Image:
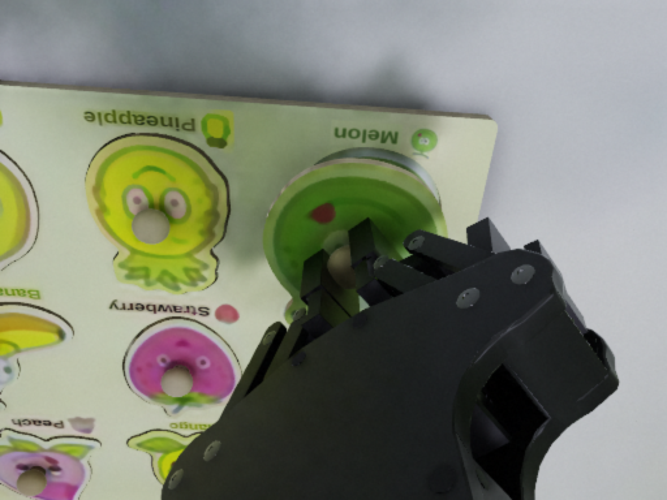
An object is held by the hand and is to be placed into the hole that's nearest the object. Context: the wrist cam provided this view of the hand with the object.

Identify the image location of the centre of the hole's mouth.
(365, 232)

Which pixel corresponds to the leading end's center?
(355, 257)

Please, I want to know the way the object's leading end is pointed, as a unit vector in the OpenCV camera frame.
[0.00, -0.48, 0.87]

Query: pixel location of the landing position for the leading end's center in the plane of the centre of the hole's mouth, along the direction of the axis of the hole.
(350, 210)

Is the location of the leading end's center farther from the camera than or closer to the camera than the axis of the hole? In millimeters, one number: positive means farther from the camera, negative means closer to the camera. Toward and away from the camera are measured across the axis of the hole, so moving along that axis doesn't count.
-9

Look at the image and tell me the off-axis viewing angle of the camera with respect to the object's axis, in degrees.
29.9°

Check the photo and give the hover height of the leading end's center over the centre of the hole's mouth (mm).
35 mm

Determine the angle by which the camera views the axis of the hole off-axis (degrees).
26.8°

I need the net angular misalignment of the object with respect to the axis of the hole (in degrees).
0.7°

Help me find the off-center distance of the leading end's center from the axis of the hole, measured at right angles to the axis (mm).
10 mm
